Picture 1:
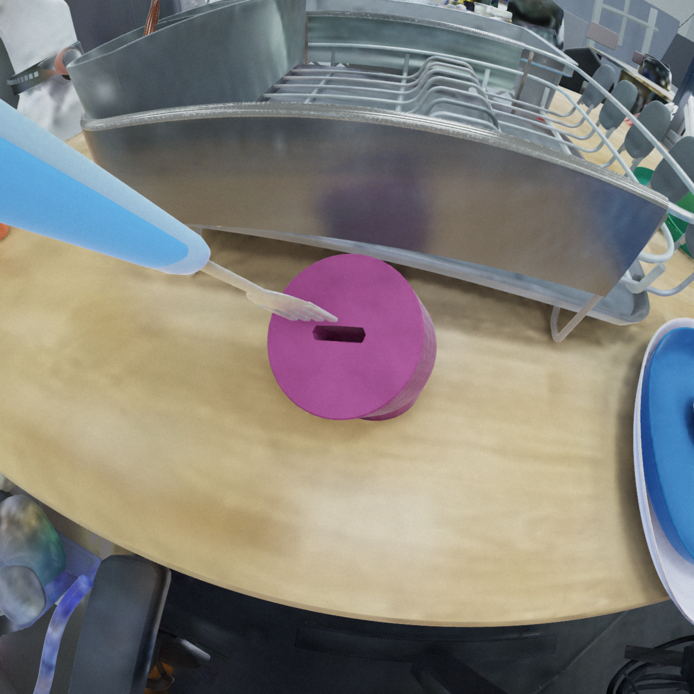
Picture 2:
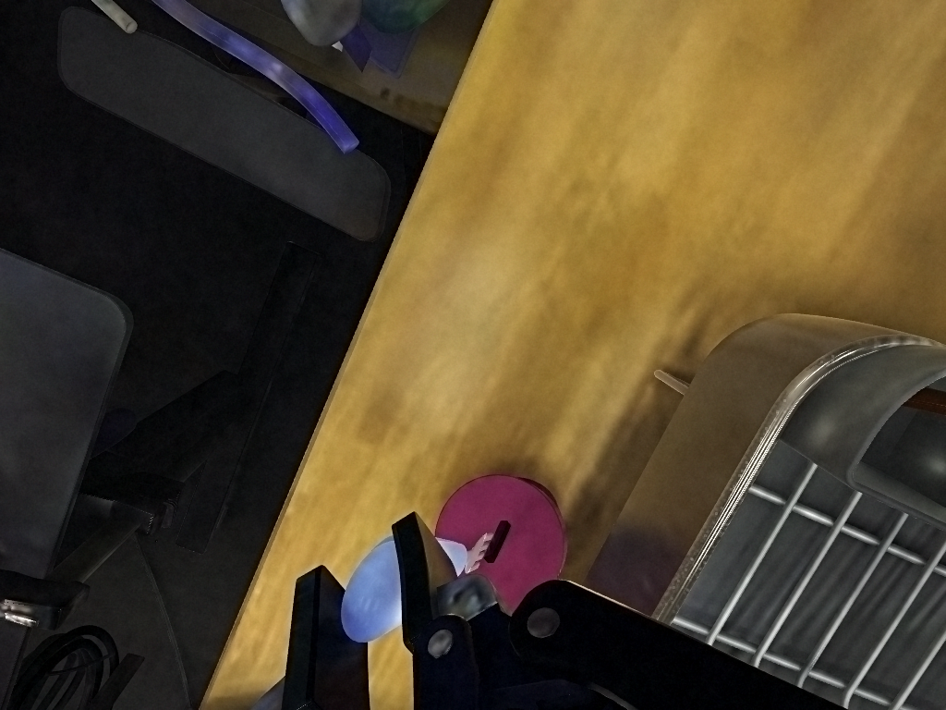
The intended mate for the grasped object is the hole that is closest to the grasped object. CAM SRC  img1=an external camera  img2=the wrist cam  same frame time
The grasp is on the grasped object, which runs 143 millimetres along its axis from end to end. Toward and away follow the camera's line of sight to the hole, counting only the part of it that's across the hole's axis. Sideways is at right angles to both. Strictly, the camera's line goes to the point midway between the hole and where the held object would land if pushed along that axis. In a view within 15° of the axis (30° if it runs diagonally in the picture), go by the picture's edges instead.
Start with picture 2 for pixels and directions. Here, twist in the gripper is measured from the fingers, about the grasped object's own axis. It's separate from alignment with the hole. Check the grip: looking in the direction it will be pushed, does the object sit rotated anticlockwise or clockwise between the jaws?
It sits rotated anticlockwise between the jaws.
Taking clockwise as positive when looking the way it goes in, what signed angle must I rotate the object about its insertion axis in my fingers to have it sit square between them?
33.2°
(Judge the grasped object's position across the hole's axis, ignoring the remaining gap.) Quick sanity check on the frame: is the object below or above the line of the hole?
Below
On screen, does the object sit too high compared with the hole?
No
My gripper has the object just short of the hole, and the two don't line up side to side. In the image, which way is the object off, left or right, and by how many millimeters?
Left, 1.5 mm
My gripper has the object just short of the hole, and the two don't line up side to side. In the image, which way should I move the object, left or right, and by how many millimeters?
Right, 1.5 mm
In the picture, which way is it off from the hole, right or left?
left
